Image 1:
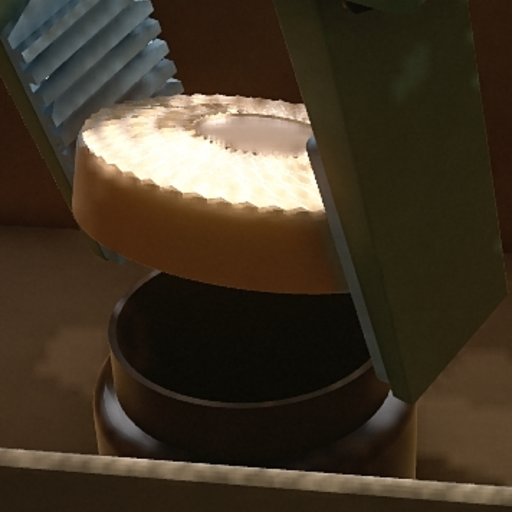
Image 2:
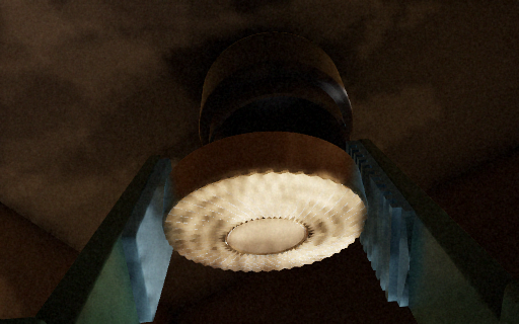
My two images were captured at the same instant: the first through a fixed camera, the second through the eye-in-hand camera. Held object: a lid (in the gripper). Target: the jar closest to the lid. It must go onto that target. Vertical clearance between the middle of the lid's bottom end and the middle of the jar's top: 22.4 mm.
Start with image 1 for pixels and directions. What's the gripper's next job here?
Tilt the lid's rear end 10° to the left and 11° toward the viewer, pivoting on its leading end. Move the lid 0.0016 m to the left and 0.0071 m away from the viewer. Then slide it straight on.
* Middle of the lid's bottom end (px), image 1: [255, 223]
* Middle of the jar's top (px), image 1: [250, 320]
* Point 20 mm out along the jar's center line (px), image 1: [244, 213]
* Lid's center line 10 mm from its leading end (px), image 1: [263, 159]
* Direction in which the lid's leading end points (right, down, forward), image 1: [-0.11, 0.90, 0.41]
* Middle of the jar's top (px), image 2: [279, 154]
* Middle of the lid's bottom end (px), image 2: [263, 193]
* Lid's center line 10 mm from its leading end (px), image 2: [265, 225]
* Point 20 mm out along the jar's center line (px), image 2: [284, 196]
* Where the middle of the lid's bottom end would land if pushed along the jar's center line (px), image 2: [259, 146]
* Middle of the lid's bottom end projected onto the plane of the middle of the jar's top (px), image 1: [261, 345]
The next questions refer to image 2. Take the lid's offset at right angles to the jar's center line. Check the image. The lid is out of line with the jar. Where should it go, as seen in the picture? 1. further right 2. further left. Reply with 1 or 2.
1
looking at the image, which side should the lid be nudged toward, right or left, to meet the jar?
right
